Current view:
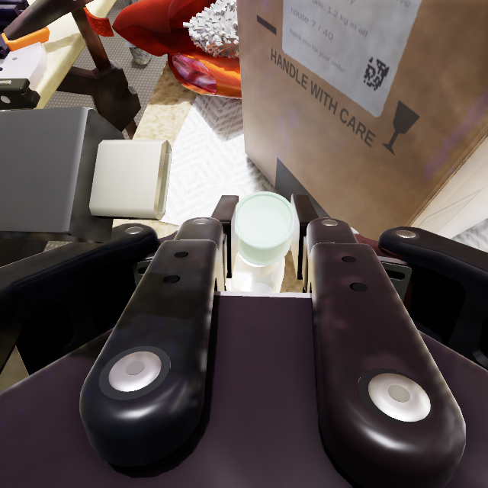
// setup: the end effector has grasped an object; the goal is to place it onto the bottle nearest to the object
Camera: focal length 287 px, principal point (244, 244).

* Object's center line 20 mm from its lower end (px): (263, 218)
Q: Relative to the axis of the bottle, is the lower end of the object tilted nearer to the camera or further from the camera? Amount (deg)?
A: Further, 3.5°
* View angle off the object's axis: 24.3°
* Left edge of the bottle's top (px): (237, 247)
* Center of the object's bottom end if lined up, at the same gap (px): (258, 240)
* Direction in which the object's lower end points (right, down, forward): [0.04, 0.40, 0.92]
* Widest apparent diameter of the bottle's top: 41 px
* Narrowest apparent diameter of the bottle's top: 36 px
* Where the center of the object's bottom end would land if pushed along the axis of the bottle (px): (262, 248)
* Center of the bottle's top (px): (258, 248)
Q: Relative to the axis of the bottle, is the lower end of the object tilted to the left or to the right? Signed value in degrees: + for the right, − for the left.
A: 0.1
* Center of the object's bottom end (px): (262, 240)
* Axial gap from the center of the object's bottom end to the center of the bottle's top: 8 mm
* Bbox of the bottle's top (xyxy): [238, 230, 278, 267]
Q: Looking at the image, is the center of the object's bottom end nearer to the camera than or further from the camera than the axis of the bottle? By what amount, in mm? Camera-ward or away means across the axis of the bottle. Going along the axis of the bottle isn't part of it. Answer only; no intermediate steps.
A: 0 mm
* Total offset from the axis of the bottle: 2 mm
